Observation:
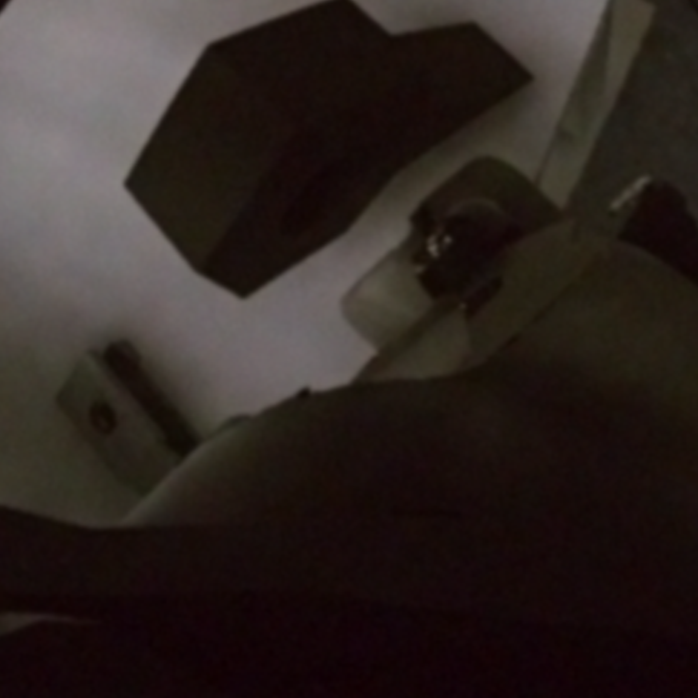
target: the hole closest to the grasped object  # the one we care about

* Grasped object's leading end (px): (377, 263)
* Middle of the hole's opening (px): (326, 194)
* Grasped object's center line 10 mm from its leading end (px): (408, 296)
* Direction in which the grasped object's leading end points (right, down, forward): [-0.68, -0.72, -0.14]
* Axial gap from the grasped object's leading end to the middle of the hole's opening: 21.2 mm
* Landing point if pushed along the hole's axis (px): (316, 198)
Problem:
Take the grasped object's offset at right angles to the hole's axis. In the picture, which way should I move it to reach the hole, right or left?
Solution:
right
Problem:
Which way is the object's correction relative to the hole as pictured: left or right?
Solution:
Right
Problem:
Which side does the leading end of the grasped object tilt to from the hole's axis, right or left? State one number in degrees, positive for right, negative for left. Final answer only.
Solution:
0
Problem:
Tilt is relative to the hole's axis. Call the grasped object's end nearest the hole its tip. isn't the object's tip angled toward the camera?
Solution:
yes
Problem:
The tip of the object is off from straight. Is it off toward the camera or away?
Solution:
toward
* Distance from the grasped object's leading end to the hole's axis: 3.6 mm
